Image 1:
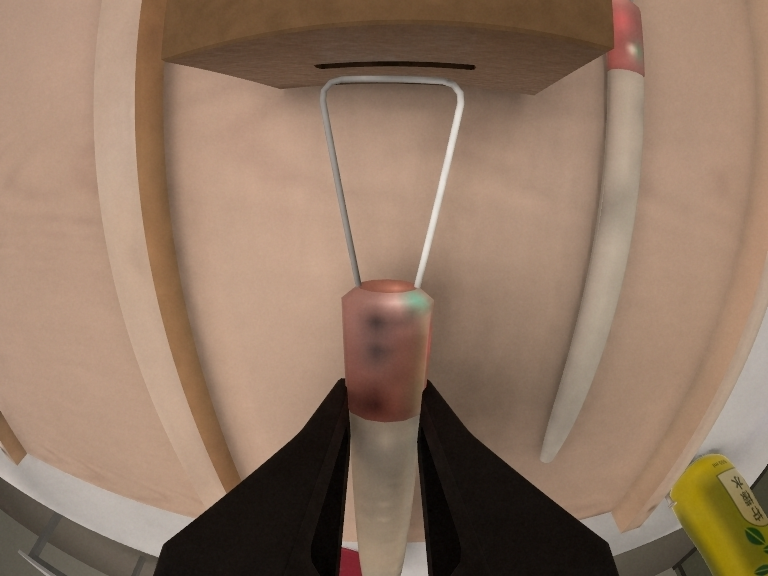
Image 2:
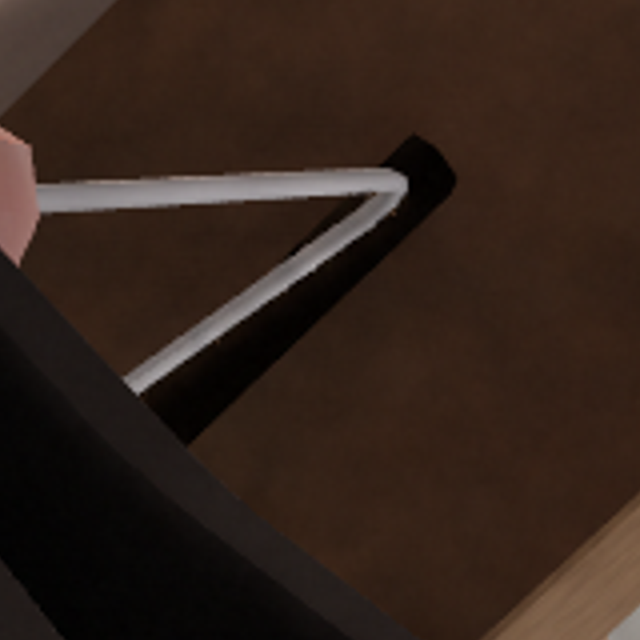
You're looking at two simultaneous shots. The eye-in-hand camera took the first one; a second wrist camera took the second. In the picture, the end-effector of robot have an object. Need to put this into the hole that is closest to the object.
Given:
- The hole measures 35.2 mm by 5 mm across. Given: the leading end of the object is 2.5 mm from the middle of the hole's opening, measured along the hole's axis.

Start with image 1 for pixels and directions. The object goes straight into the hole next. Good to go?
Not yet. Twist the object 8.7 degrees counterclockwise, as seen from its tail end. Then push it straight in.
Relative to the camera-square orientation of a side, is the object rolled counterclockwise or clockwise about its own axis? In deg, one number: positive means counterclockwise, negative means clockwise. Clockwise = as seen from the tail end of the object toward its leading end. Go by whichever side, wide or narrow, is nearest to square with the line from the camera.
0.3
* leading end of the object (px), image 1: (392, 75)
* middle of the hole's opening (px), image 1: (393, 63)
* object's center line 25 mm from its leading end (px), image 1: (390, 185)
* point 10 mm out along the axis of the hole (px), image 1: (391, 107)
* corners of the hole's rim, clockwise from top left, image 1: (311, 64), (477, 65), (475, 70), (319, 69)
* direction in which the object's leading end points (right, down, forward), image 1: [0.01, -0.92, -0.39]
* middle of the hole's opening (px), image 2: (258, 330)
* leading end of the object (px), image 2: (238, 313)
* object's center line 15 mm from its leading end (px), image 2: (149, 304)
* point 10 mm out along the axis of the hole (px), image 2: (204, 323)
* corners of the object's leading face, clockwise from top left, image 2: (75, 416), (394, 187), (405, 206), (86, 434)
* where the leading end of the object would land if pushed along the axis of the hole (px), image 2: (251, 314)
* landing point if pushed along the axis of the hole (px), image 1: (392, 65)
